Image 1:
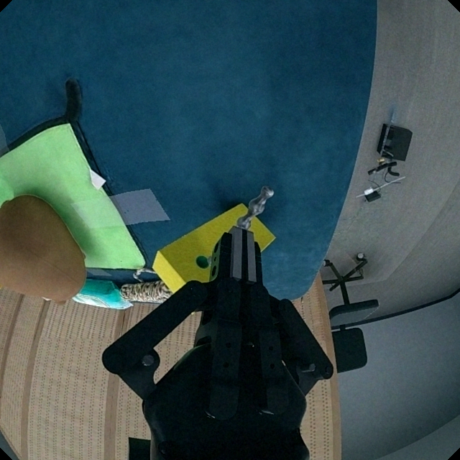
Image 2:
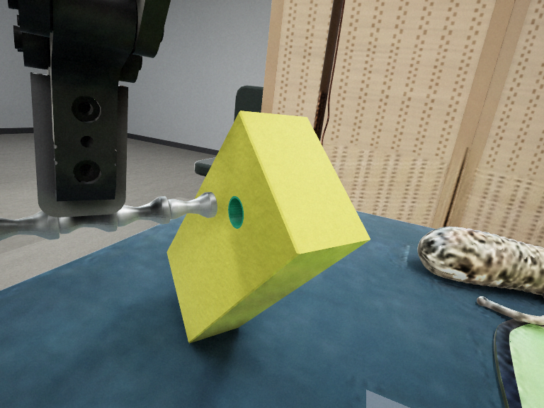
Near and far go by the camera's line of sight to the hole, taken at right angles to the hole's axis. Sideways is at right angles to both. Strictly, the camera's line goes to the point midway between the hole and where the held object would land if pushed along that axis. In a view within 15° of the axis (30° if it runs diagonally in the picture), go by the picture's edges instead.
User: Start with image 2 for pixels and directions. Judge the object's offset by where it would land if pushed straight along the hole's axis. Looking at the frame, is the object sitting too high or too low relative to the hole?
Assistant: Too high
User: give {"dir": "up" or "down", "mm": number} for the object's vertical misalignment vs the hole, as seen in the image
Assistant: {"dir": "up", "mm": 3.8}
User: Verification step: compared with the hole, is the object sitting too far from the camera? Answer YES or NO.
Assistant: YES
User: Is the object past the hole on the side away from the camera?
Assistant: Yes
